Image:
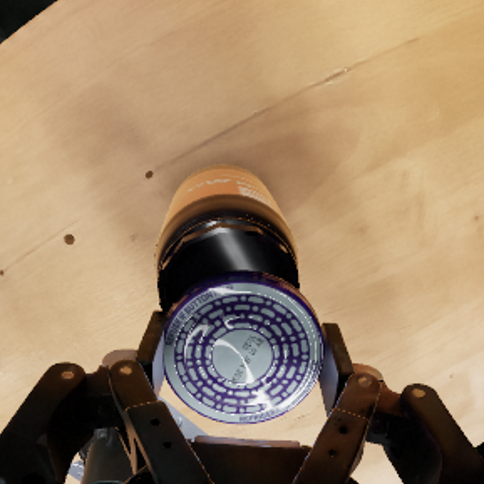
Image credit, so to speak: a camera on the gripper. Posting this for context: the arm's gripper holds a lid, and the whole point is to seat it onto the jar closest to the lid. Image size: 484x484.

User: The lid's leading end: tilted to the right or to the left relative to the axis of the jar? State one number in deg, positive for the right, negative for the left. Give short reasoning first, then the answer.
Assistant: Leading end at [242, 348]
10 mm back along its center line: [242, 359]
If it were straight, that would be at [243, 362]
The difference has a component of 1.1 px to the left
At about 2.55 px/mm, that's 1.1 / 2.55 = 0.4 mm
Its back end leans asin(0.4 / 10) = 2° that way, so its leading end points to the right
=> 2
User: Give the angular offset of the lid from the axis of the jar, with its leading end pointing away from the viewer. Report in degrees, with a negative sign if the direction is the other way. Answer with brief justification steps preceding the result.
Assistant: Leading end at [242, 348]
10 mm back along its center line: [242, 359]
If it were straight, that would be at [243, 362]
The difference has a component of 3.1 px toward the viewer
At about 2.05 px/mm, that's 3.1 / 2.05 = 1.5 mm
Its back end leans asin(1.5 / 10) = 9° that way, so its leading end points away from the viewer
=> 9
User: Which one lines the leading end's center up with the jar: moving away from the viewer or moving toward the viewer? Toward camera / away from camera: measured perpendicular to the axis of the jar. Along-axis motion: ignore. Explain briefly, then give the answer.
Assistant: Leading end at [242, 348], jar at [229, 295]
Gap along the axis ≈ 12.3 mm
Pushed straight on, it lands at [240, 332]
Its miss has a component of 37.9 px away from the viewer
Scale that way ≈ 2.03 px/mm
Offset = 37.9 / 2.03 = 18.7 mm
=> Toward
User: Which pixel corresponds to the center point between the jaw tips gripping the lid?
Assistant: [241, 329]
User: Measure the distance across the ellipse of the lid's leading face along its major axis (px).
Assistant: 160 px
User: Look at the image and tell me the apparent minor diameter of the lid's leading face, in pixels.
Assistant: 144 px
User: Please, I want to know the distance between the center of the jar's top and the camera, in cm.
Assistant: 17.5 cm
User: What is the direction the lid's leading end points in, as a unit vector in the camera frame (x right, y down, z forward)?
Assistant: [0.01, -0.24, 0.97]
